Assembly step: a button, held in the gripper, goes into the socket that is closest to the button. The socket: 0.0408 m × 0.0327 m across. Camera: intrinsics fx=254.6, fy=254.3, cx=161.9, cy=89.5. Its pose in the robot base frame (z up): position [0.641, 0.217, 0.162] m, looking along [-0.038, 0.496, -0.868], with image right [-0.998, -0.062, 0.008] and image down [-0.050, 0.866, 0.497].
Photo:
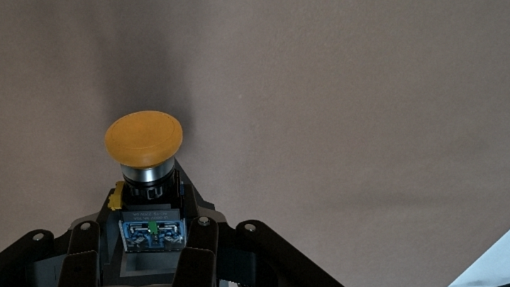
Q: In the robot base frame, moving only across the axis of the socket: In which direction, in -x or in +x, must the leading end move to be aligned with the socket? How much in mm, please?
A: -x, 1.0 mm

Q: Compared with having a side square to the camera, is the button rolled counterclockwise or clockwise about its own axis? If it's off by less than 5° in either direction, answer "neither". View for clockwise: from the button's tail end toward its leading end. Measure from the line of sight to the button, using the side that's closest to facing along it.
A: clockwise

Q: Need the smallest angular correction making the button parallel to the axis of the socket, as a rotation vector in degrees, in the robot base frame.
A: [-4, -1, 5]

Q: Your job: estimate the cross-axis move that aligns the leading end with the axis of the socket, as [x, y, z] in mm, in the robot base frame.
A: [-1.0, -0.2, 2.9]

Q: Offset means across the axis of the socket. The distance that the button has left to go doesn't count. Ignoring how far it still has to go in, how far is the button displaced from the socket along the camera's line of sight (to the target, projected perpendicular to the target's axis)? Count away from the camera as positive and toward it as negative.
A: +3.1 mm

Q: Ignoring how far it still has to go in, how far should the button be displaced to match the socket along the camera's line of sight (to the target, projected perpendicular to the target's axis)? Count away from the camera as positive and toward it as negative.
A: -3.1 mm

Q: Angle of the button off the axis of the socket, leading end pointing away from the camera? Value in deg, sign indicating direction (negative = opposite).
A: -3

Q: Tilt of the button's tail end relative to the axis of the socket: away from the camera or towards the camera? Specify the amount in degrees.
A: away, 3°

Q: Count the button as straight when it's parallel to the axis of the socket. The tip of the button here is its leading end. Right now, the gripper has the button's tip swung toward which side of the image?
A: Left

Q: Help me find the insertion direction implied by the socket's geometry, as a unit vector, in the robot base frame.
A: [-0.23, 0.97, 0.00]

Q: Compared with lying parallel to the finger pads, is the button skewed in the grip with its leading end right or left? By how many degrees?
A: right, 2°
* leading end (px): (157, 230)
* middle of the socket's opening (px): (160, 240)
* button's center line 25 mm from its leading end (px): (153, 202)
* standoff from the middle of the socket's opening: 5.5 mm
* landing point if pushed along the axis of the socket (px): (159, 235)
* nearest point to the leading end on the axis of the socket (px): (159, 235)
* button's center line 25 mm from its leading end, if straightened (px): (149, 205)
